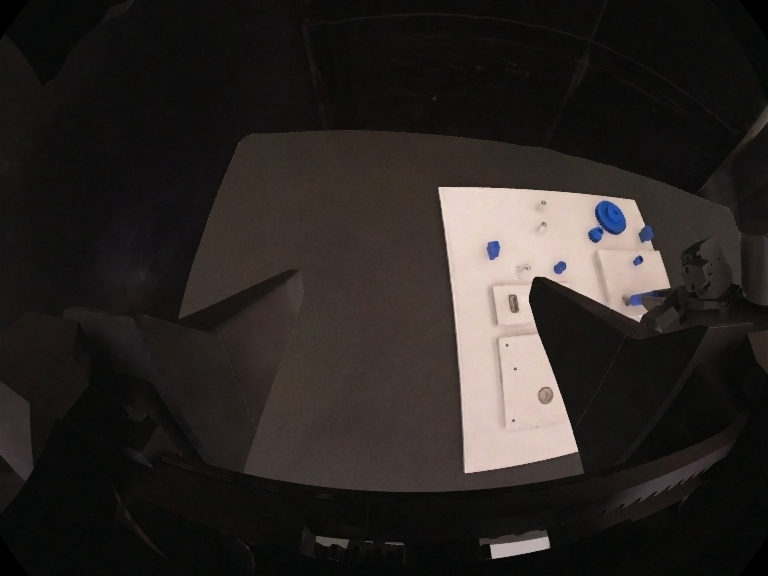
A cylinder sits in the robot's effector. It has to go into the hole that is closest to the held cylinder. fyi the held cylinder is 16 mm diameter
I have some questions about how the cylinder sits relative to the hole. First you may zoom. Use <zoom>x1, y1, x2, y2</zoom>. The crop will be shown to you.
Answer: <zoom>590, 270, 690, 370</zoom>
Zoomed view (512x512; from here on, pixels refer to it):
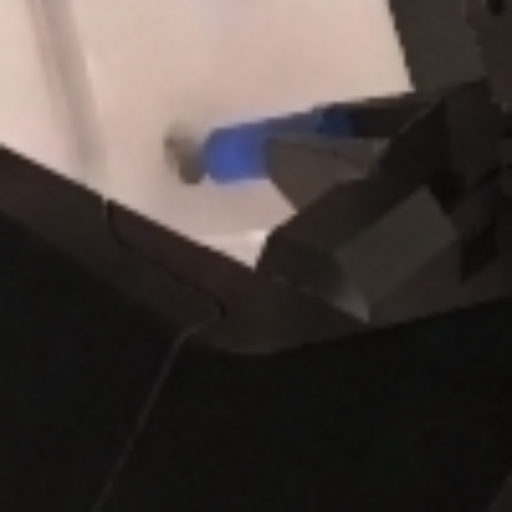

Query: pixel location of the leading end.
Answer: (221,156)

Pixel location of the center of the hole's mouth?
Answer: (186,154)

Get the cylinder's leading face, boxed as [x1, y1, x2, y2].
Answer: [201, 127, 240, 185]

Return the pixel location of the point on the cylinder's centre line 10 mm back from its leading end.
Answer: (243,152)

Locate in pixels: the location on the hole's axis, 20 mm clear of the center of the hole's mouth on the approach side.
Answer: (229,131)

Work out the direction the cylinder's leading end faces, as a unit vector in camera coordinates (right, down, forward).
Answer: [0.05, 0.13, 0.99]

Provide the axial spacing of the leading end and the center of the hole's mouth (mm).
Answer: 11.6

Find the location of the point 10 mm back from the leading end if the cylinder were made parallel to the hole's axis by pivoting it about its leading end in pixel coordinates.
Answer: (243,144)

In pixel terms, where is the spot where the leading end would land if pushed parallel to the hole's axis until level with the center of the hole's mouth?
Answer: (196,169)

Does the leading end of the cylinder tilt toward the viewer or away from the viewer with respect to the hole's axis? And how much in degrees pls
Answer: Can't tell exactly from this view: somewhere between 15° toward and 17° away. I'd look again from closer, or from another side.

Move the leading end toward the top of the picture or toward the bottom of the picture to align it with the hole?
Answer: up
